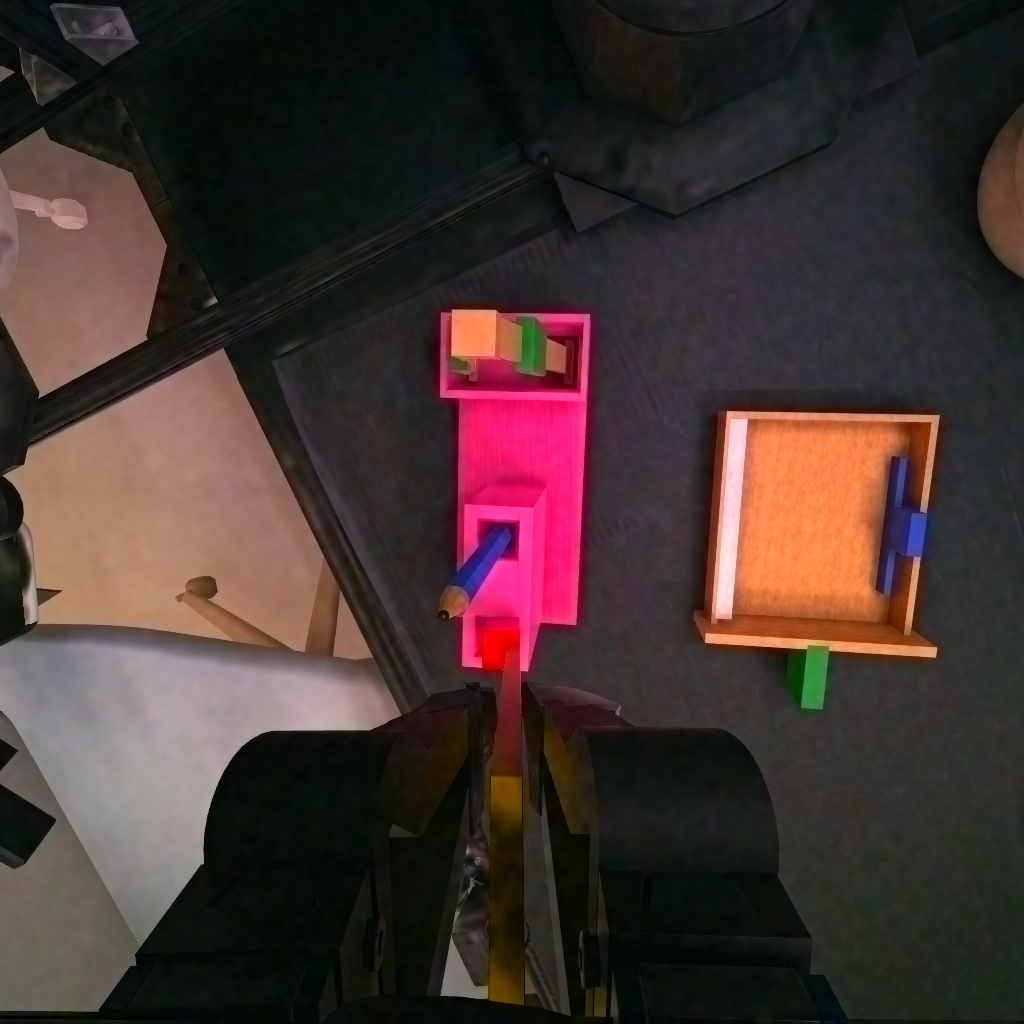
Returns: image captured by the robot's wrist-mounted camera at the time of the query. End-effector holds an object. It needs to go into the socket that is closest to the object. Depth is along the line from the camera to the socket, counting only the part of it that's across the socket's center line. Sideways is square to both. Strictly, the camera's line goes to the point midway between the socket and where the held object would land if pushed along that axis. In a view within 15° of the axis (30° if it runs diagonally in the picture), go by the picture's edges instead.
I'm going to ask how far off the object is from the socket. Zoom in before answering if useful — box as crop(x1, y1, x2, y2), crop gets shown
crop(430, 570, 580, 720)
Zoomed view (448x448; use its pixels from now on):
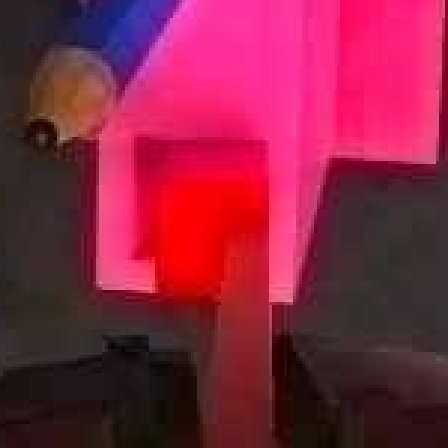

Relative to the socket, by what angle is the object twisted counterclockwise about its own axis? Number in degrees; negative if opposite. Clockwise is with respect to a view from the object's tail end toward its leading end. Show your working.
Across its leading end, its midline runs from (176, 187) to (268, 186)
Matched to the socket, that would run from (176, 184) to (267, 189)
So it's rolled about 3° counterclockwise
Answer: 3

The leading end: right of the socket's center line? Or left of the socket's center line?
right

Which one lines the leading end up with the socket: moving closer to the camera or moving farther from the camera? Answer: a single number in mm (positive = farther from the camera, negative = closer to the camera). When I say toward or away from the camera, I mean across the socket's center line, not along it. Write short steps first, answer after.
Leading end at (222, 187), socket at (195, 200)
Gap along the axis ≈ 5.6 mm
Pushed straight in, it lands at (227, 175)
Its miss has a component of 36.0 px closer to the camera
Scale that way ≈ 5.61 px/mm
Offset = 36.0 / 5.61 = 6.4 mm
Answer: 6.4

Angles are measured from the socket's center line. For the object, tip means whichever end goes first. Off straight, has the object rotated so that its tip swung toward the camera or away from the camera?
Away from the camera

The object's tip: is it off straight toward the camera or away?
Away, by 16°.

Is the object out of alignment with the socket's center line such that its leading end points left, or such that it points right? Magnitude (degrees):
left, 1°

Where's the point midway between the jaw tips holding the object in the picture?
(240, 394)

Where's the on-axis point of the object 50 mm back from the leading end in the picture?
(214, 228)

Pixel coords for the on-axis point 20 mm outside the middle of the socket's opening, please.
(176, 247)

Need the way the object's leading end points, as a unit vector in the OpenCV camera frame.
[0.01, 0.08, 1.00]

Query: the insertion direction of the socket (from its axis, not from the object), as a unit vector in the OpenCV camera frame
[0.13, -0.17, 0.98]

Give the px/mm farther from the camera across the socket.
5.6
